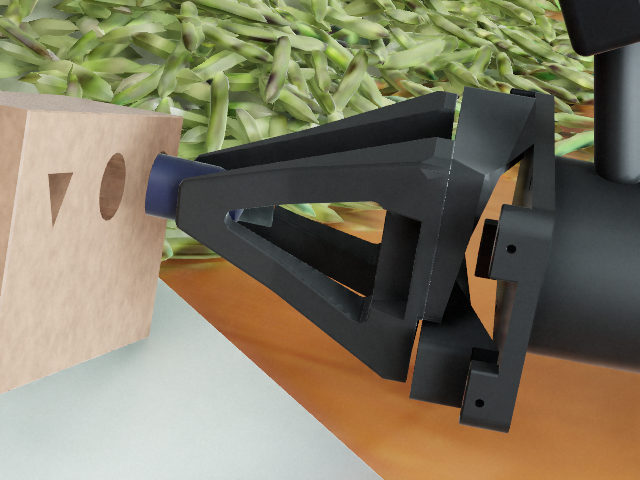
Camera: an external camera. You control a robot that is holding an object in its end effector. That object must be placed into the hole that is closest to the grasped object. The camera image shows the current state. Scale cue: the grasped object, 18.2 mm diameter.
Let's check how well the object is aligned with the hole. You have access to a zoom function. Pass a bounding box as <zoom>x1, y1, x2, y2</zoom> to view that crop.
<zoom>30, 70, 330, 370</zoom>
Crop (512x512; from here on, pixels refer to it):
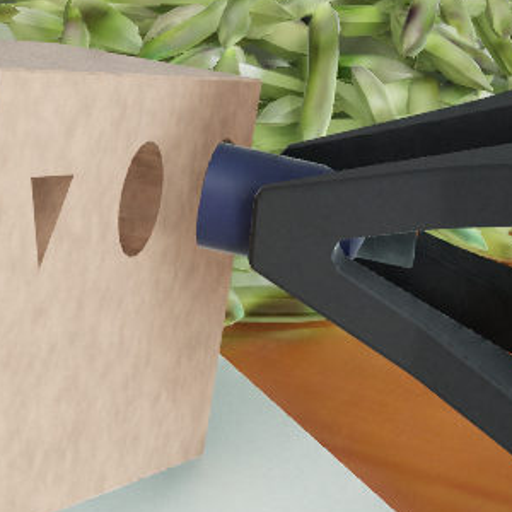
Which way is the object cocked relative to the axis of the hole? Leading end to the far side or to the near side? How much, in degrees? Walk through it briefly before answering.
If it were straight, the object would be seen about 72° from end-on
It's seen about 80° from end-on
Its rear end leans 80 - 72 = 8° to the far side, so its leading end points to the near side
Final answer: near side, 8°
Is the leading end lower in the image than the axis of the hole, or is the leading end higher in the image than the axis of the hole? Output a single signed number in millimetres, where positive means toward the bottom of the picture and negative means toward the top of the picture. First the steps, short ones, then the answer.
Leading end at (210, 194), hole at (141, 199)
Gap along the axis ≈ 11.6 mm
Pushed straight in, it lands at (147, 182)
Its miss has a component of 17.2 px toward the top of the picture
Scale that way ≈ 5.85 px/mm
Offset = 17.2 / 5.85 = 2.9 mm
Final answer: -2.9
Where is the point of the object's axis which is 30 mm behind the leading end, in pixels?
(382, 231)
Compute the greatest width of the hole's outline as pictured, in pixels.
118 px
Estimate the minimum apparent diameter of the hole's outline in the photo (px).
40 px
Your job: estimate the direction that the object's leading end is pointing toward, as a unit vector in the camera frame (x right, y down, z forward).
[-0.98, -0.21, 0.06]
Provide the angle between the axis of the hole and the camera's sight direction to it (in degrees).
70°
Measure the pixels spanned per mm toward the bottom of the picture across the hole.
5.9
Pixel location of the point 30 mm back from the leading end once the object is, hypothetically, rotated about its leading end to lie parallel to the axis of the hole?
(378, 226)
